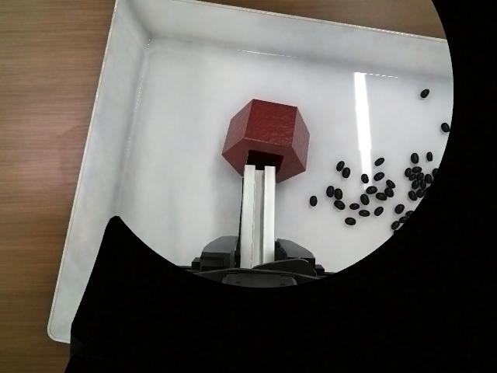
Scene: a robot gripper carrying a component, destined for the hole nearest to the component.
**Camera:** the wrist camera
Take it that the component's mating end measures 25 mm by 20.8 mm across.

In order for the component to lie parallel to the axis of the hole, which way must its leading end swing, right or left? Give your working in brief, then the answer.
Leading end at (258,173)
50 mm back along its center line: (255,246)
If it were straight, that would be at (244,245)
The difference has a component of 11.4 px right
At about 1.66 px/mm, that's 11.4 / 1.66 = 6.9 mm
Its rear end leans asin(6.9 / 50) = 8° that way, so its leading end points left
So: Right
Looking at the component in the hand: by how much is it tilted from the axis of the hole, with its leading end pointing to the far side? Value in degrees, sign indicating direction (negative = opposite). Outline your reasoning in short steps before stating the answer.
If it were straight, the component would be seen about 62° from end-on
It's seen about 62° from end-on
Its rear end leans 62 - 62 = 0°
So: 0
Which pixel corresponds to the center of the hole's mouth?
(263,163)
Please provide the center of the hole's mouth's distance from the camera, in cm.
20.2 cm
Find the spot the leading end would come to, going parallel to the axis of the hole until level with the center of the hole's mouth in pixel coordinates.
(259,163)
